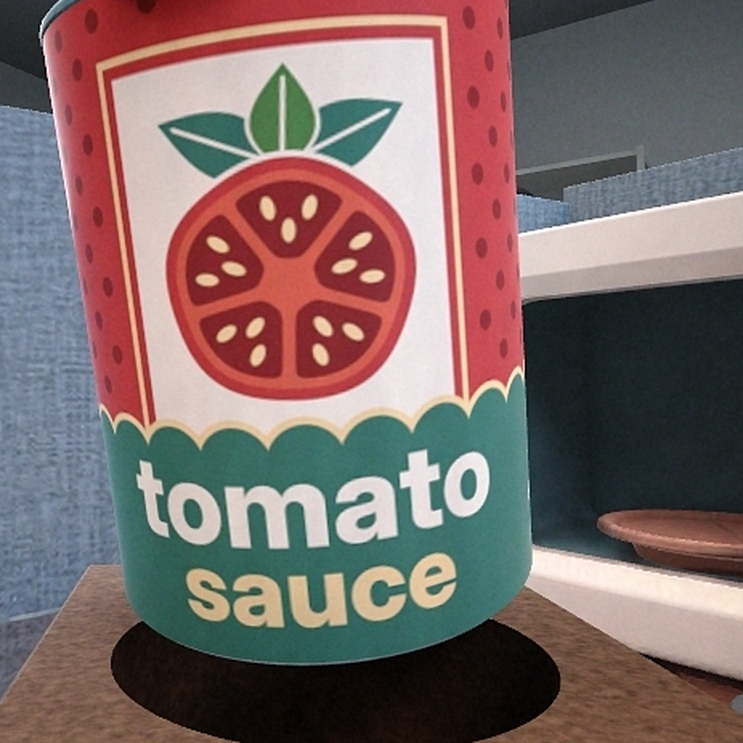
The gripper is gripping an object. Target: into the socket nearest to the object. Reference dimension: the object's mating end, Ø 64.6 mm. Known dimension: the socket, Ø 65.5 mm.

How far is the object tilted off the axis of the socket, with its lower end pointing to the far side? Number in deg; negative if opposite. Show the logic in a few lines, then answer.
If it were straight, the object would be seen about 78° from end-on
It's seen about 65° from end-on
Its back end leans 78 - 65 = 13° to the near side, so its lower end points to the far side
So: 13
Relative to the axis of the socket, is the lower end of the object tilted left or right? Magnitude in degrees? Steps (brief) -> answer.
Lower end at (322, 551)
50 mm back along its center line: (292, 243)
If it were straight, that would be at (322, 248)
The difference has a component of 28.5 px left
At about 6.29 px/mm, that's 28.5 / 6.29 = 4.5 mm
Its back end leans asin(4.5 / 50) = 5° that way, so its lower end points right
So: Right, 5°
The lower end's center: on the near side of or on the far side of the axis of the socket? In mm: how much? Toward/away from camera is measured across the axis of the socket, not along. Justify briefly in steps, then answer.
Lower end at (322, 551), socket at (327, 647)
Gap along the axis ≈ 12.8 mm
Pushed straight in, it lands at (321, 631)
Its miss has a component of 15.6 px to the far side
Scale that way ≈ 2.14 px/mm
Offset = 15.6 / 2.14 = 7.3 mm
So: Far side, 7.3 mm
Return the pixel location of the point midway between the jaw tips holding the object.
(167, 108)
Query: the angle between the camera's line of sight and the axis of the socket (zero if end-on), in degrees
71°
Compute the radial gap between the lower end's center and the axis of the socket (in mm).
7.4 mm
